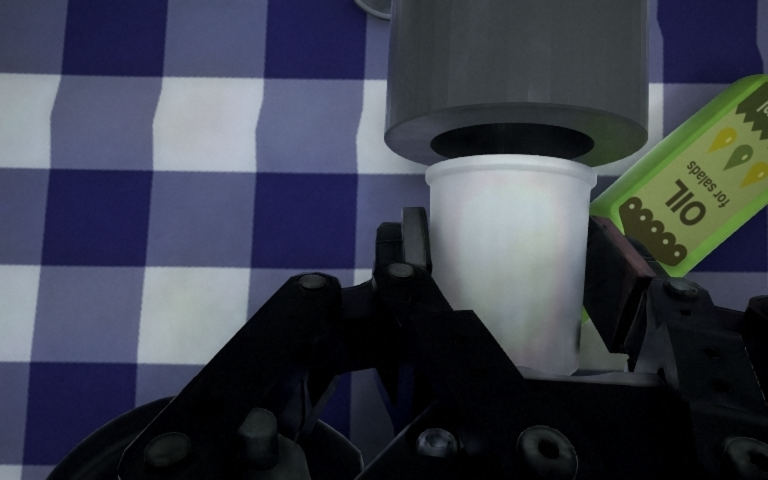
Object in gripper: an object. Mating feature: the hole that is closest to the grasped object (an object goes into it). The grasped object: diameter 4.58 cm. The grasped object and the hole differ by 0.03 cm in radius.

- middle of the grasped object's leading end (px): (508, 175)
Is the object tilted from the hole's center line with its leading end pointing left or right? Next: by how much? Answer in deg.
0 degrees
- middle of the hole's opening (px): (509, 147)
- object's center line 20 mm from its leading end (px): (505, 247)
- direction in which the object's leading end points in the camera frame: [0.06, -0.99, 0.11]
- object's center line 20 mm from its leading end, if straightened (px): (506, 247)
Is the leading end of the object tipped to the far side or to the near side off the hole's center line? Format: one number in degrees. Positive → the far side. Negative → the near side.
0
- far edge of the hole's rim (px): (509, 165)
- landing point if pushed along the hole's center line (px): (509, 139)
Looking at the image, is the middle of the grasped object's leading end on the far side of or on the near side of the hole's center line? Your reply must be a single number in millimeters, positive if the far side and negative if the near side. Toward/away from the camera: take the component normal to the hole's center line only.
-8
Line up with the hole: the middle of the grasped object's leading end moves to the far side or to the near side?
far side
